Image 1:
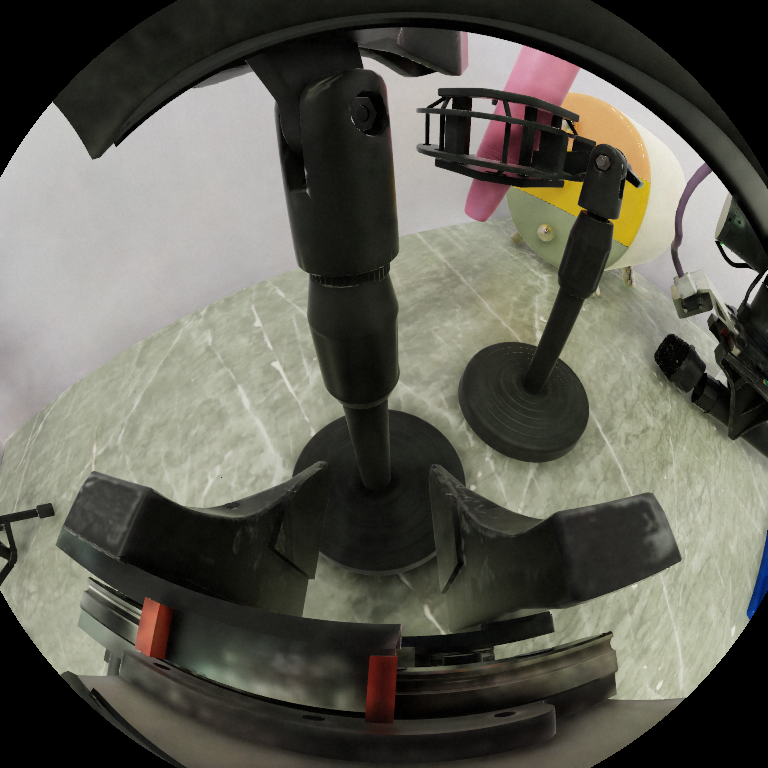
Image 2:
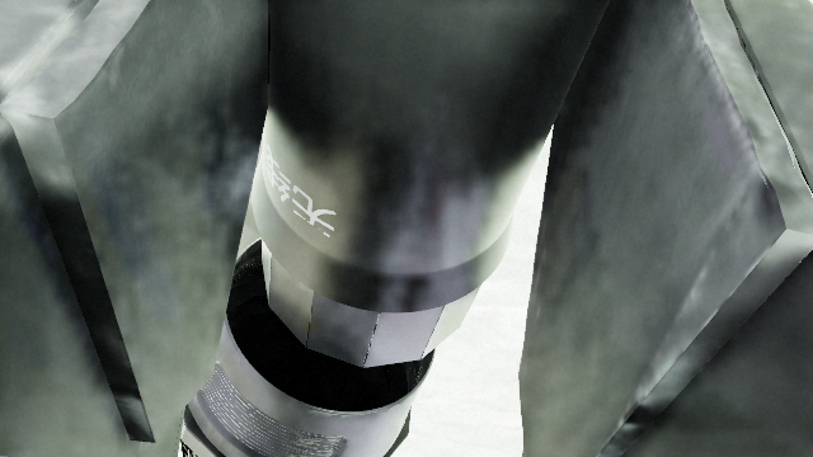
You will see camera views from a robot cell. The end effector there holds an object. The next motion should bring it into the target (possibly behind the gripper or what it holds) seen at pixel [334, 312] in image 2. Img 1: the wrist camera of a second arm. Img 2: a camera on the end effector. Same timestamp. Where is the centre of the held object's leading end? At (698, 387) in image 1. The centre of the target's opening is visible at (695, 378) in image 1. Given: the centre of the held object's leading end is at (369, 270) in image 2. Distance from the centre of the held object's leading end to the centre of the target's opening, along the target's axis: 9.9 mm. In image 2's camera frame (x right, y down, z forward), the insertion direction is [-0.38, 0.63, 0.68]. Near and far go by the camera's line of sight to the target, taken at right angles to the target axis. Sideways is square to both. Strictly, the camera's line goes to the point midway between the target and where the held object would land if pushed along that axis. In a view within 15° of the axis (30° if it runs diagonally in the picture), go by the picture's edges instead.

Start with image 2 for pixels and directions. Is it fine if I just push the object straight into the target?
Not yet. Tilt the object's back end 10 degrees to the right and 11 degrees away from the viewer, pivoting on its leading end. Move the object 1.6 mm to the left and 4.1 mm toward the viewer. Then slide it straight in.
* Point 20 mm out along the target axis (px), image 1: (706, 390)
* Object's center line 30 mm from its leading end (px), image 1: (717, 400)
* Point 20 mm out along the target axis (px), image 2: (372, 245)
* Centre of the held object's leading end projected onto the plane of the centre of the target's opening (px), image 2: (351, 301)
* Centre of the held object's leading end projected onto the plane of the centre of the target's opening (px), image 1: (693, 381)
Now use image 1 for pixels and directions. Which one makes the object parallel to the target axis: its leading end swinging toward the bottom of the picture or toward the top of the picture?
Up
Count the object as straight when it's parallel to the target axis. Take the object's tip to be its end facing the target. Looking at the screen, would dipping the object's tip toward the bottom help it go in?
No
